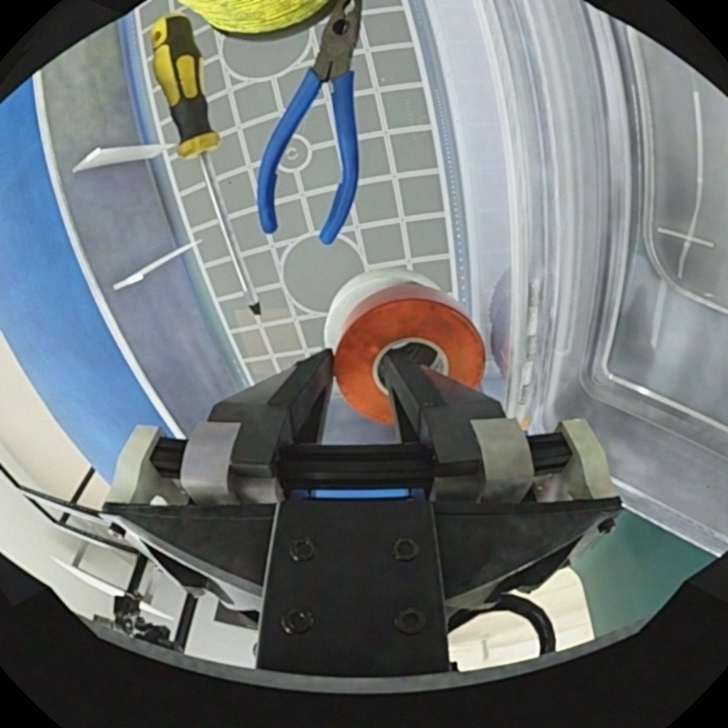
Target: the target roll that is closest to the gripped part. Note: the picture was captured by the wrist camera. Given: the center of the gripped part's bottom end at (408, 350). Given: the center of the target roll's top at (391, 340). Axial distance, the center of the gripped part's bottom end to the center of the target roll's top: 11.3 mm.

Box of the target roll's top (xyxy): [324, 278, 457, 391]
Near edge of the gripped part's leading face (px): (403, 283)
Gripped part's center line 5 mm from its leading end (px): (408, 355)
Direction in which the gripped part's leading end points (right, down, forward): [0.04, -0.56, 0.83]
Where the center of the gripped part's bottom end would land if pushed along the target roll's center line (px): (406, 339)
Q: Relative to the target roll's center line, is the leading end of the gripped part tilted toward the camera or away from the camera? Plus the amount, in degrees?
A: 1° away
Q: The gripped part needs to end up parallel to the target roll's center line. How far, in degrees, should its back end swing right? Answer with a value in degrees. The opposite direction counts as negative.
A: 0
